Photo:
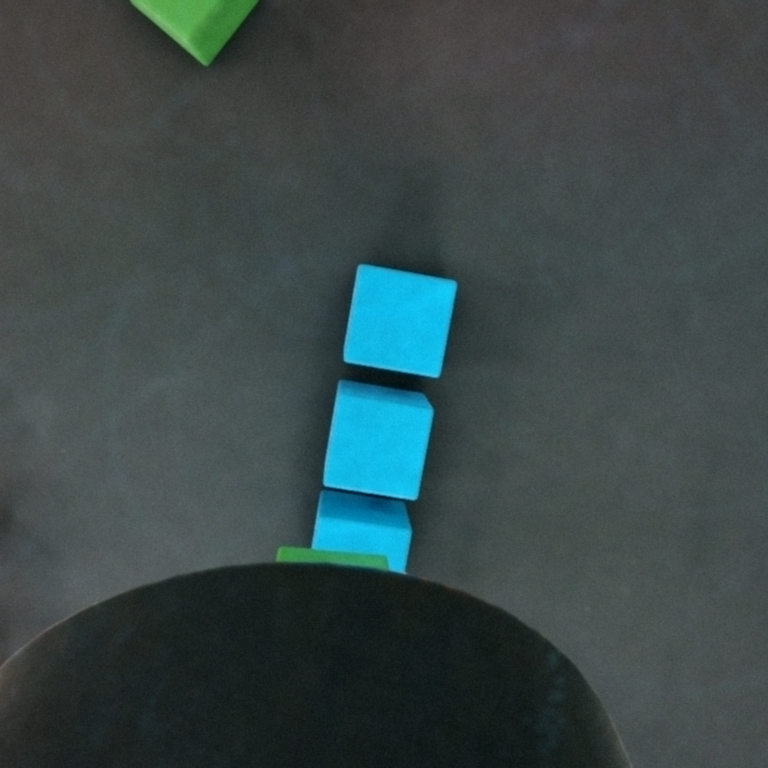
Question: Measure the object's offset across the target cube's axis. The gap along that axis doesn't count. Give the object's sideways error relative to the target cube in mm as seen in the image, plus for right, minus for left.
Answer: -8.7 mm
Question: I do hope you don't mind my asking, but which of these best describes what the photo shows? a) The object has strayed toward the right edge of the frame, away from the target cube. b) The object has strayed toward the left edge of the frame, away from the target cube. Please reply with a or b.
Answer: b
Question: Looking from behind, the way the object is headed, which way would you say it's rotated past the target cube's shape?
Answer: Counterclockwise.
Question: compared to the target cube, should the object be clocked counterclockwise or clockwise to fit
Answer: clockwise
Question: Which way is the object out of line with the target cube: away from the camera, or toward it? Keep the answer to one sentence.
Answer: It is out of line toward the camera.
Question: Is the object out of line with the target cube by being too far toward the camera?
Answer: Yes
